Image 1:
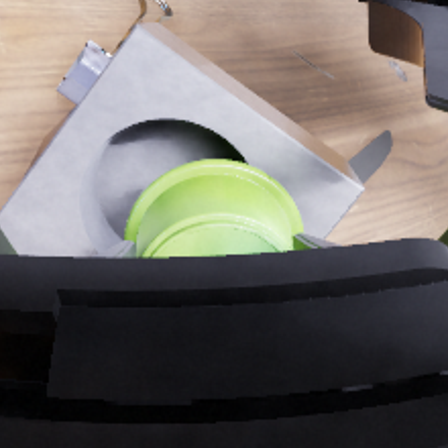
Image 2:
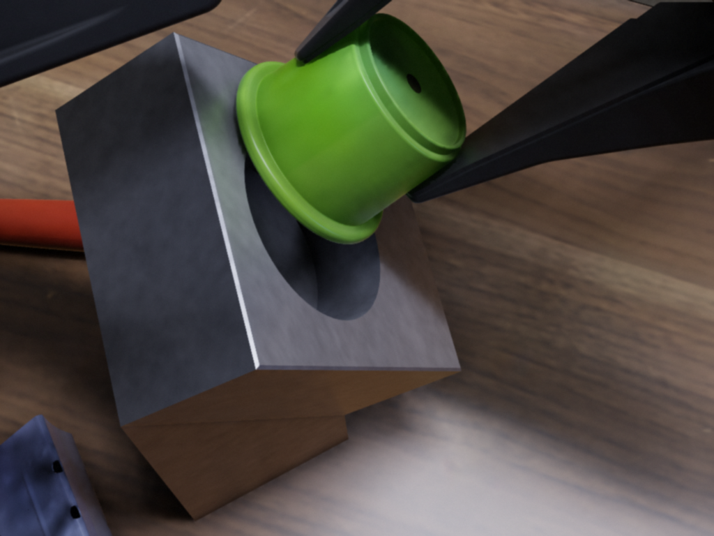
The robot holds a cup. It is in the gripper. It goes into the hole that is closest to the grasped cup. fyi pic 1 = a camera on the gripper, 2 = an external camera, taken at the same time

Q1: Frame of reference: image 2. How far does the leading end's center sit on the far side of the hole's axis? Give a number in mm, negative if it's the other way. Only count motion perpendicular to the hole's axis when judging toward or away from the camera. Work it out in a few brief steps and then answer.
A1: Image 2: leading end at (309, 154), hole at (316, 219)
Image 1: leading end at (214, 243), hole at (168, 207)
Let g be the gap along the axis, d the offset away from image 2's camera, and s the offset downward in image 2
s ≈ -15.2 mm
In image 2 it looks 5.6 mm out along the axis: 0.86 g + 0.51 d + 0.02 s = 5.6
In image 1 it looks 4.5 mm out along the axis: 0.32 g + 0.93 d + 0.16 s = 4.5
Solving: g = 3.1 mm, d = 6.4 mm
Final answer: 6.4
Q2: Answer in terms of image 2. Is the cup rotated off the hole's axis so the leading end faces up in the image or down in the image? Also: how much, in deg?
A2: Down, 5°
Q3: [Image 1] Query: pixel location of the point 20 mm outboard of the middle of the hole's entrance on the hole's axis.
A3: (158, 229)
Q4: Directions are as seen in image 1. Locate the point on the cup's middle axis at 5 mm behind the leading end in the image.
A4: (214, 249)
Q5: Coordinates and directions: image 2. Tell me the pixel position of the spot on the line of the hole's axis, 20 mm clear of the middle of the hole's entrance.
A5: (381, 187)
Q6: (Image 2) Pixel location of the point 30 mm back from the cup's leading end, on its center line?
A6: (401, 92)
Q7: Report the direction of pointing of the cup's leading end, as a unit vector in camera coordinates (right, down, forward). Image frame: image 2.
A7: [-0.74, 0.43, 0.51]
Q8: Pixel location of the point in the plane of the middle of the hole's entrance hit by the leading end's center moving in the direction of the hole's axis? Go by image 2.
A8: (300, 159)
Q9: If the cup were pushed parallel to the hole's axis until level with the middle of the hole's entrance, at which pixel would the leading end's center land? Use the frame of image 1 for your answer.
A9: (214, 239)
